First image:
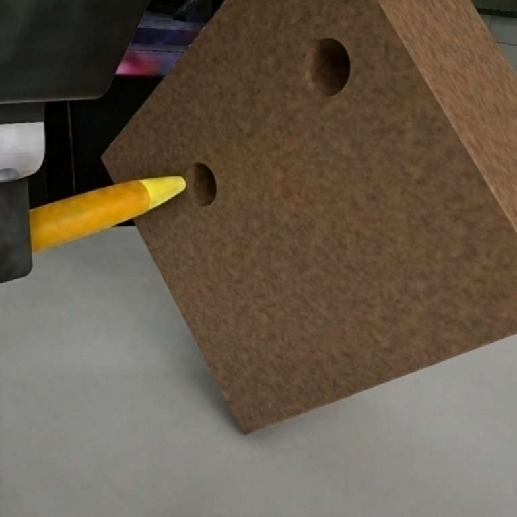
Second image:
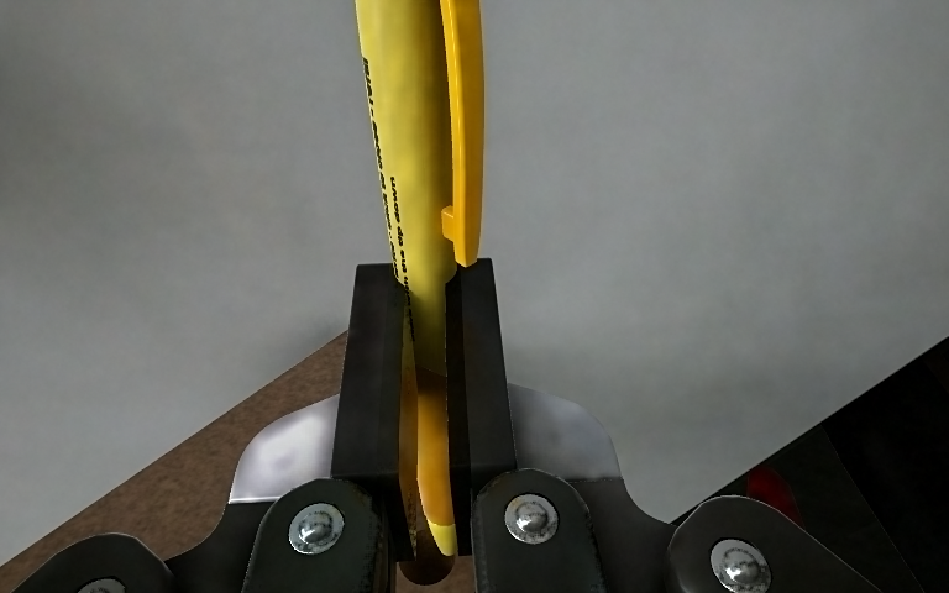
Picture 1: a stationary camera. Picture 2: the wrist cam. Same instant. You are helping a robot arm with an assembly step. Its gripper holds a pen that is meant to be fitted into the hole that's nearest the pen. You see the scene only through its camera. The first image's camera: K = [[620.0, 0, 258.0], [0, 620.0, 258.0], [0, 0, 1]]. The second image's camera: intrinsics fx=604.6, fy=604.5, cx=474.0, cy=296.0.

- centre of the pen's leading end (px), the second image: x=449, y=547
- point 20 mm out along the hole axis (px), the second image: x=419, y=511
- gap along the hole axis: 3 mm

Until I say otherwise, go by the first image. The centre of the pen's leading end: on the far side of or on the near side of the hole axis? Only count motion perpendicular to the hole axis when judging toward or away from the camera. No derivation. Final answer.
far side
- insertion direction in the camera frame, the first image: [0.65, -0.25, 0.72]
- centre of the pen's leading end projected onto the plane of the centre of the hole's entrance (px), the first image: x=188, y=181
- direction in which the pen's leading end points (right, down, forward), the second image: [0.02, 0.80, 0.60]
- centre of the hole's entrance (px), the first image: x=200, y=184
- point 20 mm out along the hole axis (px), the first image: x=147, y=197
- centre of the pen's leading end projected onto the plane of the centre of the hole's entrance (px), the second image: x=449, y=553
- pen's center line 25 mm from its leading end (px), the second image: x=443, y=478
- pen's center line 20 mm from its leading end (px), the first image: x=126, y=200

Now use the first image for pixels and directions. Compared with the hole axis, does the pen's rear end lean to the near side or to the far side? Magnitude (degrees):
far side, 2°

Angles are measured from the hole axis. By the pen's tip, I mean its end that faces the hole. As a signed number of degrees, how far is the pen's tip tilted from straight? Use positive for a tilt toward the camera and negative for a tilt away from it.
+2°
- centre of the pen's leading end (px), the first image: x=181, y=183
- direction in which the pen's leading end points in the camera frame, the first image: [0.66, -0.32, 0.68]
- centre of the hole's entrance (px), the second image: x=427, y=556
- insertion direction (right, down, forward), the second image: [0.03, 0.75, 0.66]

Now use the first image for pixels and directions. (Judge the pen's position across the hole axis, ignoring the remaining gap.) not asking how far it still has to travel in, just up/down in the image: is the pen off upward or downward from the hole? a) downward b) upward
b

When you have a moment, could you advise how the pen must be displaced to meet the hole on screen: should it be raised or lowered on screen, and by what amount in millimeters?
Lowered, 2 mm

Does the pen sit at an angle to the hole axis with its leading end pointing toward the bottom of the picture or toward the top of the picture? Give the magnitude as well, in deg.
up, 4°

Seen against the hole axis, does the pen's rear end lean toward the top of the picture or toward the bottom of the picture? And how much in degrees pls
down, 4°

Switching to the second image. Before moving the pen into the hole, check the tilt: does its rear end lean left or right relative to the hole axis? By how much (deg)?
right, 1°
